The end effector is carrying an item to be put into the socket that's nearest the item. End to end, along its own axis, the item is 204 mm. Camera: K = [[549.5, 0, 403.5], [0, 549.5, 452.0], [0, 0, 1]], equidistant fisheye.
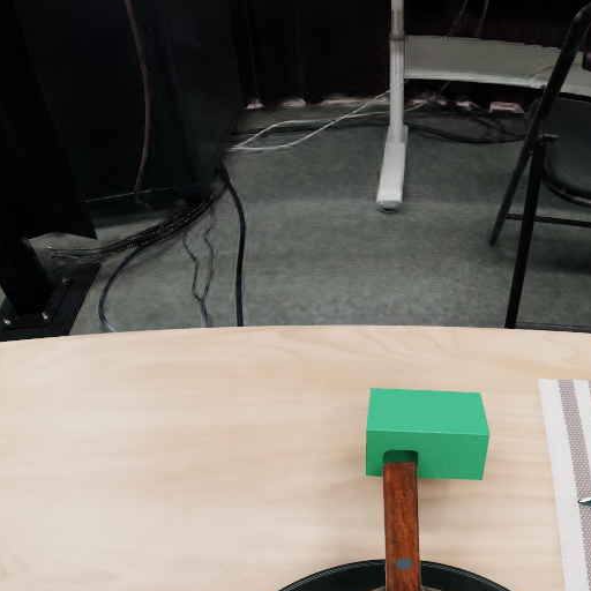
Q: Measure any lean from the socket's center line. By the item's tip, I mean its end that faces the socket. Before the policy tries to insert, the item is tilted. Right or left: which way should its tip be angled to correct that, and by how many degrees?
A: Right, 2 degrees
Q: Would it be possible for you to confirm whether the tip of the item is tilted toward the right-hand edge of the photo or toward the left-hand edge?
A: It is tilted toward the left-hand edge.
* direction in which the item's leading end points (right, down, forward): [-0.03, -0.70, 0.72]
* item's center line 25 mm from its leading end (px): (400, 506)
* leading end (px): (399, 468)
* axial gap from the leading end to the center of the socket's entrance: 2.7 mm
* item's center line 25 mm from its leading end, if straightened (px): (399, 501)
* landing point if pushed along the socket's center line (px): (399, 464)
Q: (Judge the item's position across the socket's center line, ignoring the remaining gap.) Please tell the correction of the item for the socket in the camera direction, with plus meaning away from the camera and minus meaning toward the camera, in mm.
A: -3.4 mm
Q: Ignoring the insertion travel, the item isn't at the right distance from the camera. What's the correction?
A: Bring it closer to the camera.
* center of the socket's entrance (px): (400, 459)
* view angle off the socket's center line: 37°
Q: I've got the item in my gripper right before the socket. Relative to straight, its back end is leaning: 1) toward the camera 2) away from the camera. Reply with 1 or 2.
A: 2
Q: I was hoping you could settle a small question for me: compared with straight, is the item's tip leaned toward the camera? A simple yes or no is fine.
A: Yes
